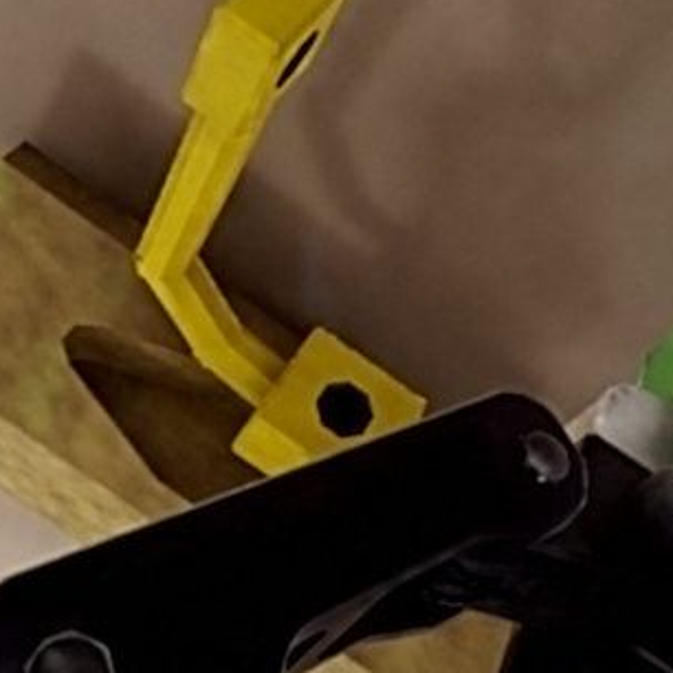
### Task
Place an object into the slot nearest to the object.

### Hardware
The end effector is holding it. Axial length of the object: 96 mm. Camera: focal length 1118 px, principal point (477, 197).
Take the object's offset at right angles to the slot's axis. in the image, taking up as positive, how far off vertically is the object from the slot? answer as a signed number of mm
+5.1 mm
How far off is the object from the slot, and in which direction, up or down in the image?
5.1 mm up
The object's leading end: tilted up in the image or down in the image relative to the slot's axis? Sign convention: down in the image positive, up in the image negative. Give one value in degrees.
3
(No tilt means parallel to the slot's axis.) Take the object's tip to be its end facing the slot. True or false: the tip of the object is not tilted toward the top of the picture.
True
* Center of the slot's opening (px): (252, 462)
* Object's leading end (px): (316, 440)
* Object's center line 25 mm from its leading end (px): (362, 390)
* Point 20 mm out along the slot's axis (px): (283, 429)
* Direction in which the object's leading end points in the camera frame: [-0.43, 0.51, 0.74]
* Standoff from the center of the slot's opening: 0.33 cm
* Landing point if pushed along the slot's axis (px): (311, 445)
